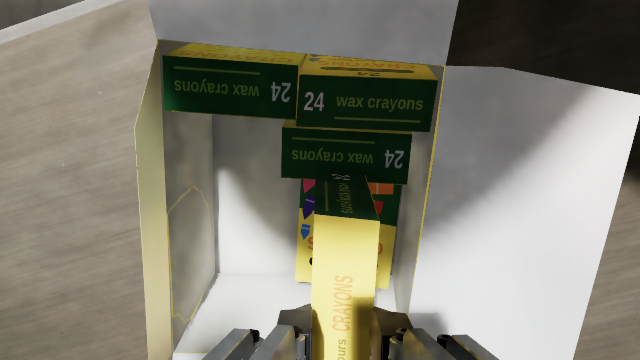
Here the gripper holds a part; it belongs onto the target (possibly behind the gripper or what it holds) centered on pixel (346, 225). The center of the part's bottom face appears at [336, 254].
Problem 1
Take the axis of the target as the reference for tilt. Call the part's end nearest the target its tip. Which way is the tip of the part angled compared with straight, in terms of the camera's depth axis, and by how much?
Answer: Away from the camera, 3°
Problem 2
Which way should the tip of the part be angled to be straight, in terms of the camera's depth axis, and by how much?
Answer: Toward the camera, 3°
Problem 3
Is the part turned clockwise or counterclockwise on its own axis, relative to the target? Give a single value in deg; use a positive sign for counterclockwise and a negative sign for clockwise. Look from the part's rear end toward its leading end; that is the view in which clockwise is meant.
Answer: 2
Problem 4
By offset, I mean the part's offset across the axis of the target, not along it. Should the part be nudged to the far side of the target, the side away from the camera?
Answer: Yes
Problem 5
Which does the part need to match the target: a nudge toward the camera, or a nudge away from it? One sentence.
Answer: It needs a nudge away from the camera.
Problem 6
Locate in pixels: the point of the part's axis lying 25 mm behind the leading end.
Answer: [335, 275]
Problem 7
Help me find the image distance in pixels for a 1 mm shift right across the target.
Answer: 1.4
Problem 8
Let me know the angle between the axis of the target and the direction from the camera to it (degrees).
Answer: 25
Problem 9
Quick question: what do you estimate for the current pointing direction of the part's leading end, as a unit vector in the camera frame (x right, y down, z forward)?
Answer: [0.05, -0.28, 0.96]
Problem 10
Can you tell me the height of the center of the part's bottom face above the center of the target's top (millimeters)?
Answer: 68.6
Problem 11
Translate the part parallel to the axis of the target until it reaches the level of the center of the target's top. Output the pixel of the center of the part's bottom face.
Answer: [337, 206]
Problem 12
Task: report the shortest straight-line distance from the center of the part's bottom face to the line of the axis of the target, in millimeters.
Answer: 15.7
